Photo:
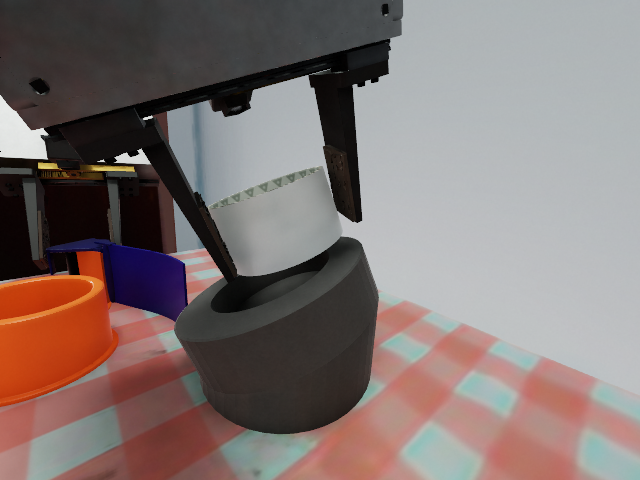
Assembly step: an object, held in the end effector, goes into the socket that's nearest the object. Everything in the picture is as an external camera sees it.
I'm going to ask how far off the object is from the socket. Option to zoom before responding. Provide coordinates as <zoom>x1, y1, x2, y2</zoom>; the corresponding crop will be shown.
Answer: <zoom>120, 110, 430, 420</zoom>
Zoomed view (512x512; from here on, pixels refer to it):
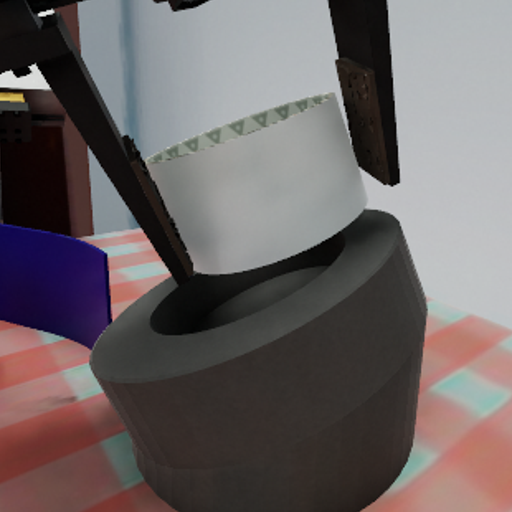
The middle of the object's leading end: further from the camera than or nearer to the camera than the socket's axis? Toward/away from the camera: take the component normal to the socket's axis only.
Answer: further
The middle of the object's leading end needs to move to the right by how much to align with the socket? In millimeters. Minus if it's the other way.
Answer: -19
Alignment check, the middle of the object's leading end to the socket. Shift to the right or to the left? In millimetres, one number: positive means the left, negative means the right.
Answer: 19
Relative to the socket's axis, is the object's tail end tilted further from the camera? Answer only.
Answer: no
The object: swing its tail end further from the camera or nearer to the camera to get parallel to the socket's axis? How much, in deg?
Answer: further, 4 degrees
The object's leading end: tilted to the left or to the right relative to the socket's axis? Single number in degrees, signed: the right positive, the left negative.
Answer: -1
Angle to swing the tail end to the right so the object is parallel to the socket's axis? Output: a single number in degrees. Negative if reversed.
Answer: -1
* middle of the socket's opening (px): (249, 273)
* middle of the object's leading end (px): (278, 224)
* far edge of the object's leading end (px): (265, 203)
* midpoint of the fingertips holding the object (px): (284, 213)
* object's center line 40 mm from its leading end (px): (243, 135)
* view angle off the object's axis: 73 degrees
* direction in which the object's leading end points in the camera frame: [0.32, 0.89, 0.32]
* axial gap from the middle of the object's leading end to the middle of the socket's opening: 12 mm
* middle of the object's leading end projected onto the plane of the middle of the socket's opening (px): (288, 248)
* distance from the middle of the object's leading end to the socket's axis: 21 mm
